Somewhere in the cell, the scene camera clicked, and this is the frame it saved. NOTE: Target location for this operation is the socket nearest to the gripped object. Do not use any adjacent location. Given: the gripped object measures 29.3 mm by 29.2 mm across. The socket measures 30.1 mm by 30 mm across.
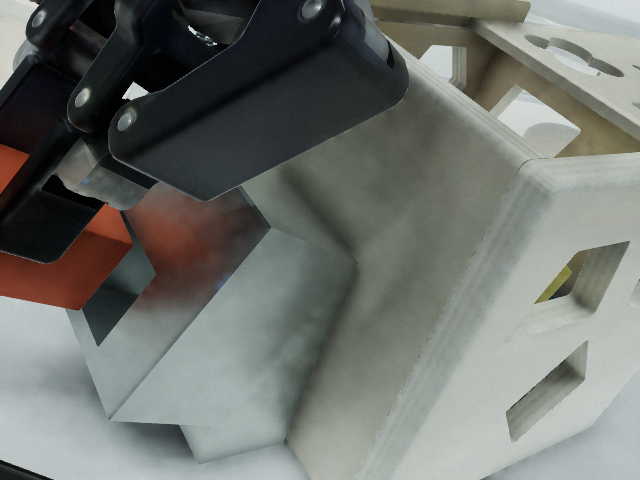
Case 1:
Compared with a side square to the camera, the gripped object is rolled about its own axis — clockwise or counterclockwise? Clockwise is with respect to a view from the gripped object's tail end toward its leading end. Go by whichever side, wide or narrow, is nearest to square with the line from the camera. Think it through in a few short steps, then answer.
Across its leading end, its midline runs from (67, 278) to (120, 212)
Square to the camera, that would run from (78, 291) to (108, 201)
So it's rolled about 35° clockwise
Final answer: clockwise
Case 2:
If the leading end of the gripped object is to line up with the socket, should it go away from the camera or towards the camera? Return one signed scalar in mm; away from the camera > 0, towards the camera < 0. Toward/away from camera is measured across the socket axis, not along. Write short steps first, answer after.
Leading end at (93, 246), socket at (110, 276)
Gap along the axis ≈ 1.8 mm
Pushed straight in, it lands at (98, 247)
Its miss has a component of 19.6 px away from the camera
Scale that way ≈ 1.9 px/mm
Offset = 19.6 / 1.9 = 10.3 mm
Final answer: -10.3
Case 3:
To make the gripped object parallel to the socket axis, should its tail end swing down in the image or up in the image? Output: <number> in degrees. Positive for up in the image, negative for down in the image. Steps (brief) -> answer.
Leading end at (93, 246)
10 mm back along its center line: (65, 238)
If it were straight, that would be at (65, 238)
The difference has a component of 0.2 px up in the image
At about 3.37 px/mm, that's 0.2 / 3.37 = 0.1 mm
Its tail end leans asin(0.1 / 10) = 1° that way, so its leading end points down in the image
Final answer: -1
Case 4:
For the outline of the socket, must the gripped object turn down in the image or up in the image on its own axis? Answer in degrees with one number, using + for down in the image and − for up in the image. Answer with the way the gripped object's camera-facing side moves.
-3
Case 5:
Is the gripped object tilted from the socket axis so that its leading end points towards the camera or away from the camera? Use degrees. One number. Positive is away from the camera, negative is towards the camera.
0
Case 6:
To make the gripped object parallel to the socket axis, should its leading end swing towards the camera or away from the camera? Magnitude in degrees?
0°
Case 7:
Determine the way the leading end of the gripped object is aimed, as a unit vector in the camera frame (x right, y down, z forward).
[0.59, 0.25, 0.77]
